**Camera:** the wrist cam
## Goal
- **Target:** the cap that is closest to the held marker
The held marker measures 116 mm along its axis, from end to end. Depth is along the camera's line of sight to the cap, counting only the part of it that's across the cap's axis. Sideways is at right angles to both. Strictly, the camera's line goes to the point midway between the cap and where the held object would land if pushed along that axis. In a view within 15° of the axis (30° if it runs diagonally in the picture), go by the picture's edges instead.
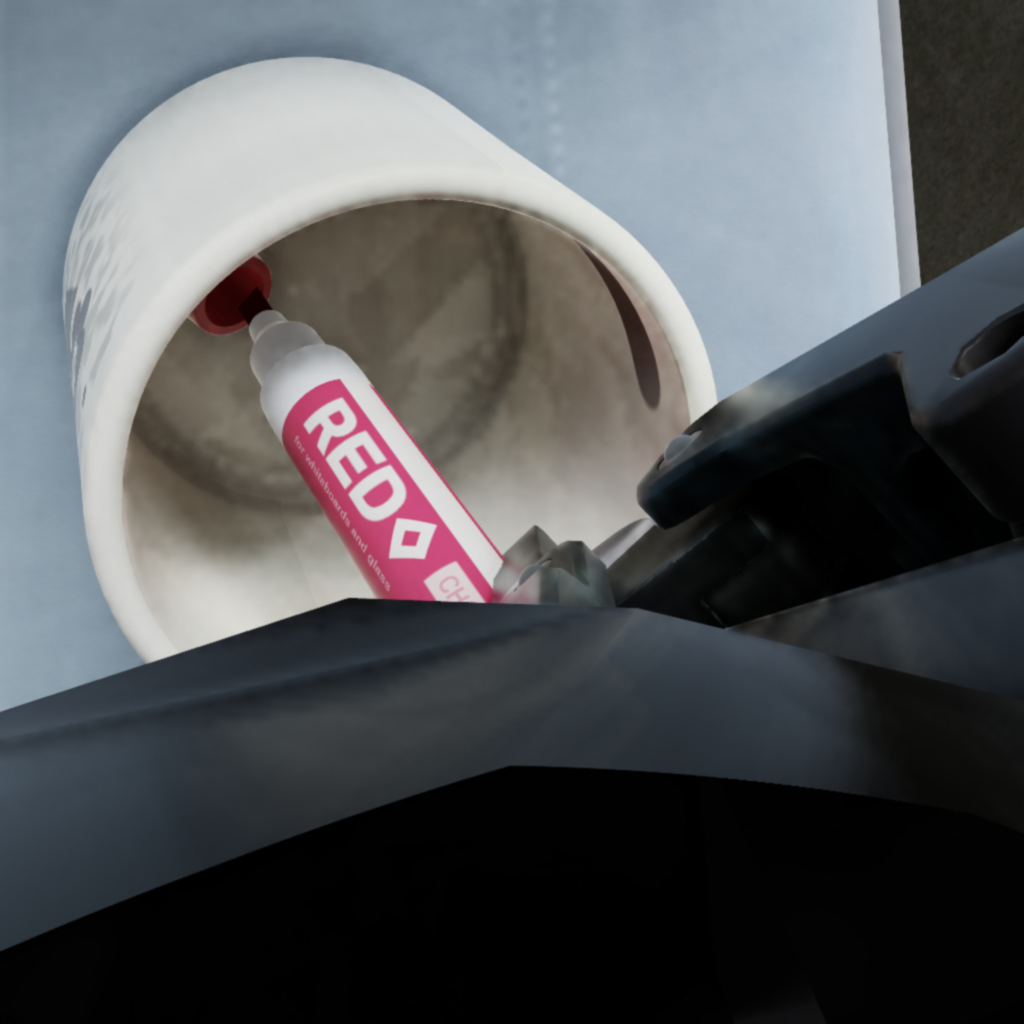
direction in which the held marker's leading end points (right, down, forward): [-0.49, -0.63, 0.60]
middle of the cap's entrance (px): [234, 297]
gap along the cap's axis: 13 mm
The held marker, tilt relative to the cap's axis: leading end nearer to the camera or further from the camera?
further
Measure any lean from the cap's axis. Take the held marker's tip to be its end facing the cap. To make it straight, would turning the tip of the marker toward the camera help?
Yes
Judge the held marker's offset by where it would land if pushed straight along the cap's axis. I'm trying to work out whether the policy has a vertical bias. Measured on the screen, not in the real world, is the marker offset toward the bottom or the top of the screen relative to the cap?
Top
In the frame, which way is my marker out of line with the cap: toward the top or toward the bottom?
top
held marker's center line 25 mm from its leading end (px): [312, 385]
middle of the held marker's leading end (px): [253, 299]
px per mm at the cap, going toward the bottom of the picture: 5.6
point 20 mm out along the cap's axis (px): [300, 358]
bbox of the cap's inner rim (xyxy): [204, 266, 263, 326]
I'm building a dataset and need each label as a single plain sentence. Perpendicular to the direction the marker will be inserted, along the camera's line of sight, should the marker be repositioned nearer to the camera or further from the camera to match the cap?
It should be repositioned further from the camera.
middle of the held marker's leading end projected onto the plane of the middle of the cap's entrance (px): [208, 258]
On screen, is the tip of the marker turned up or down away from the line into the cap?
up
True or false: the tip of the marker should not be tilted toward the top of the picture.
True
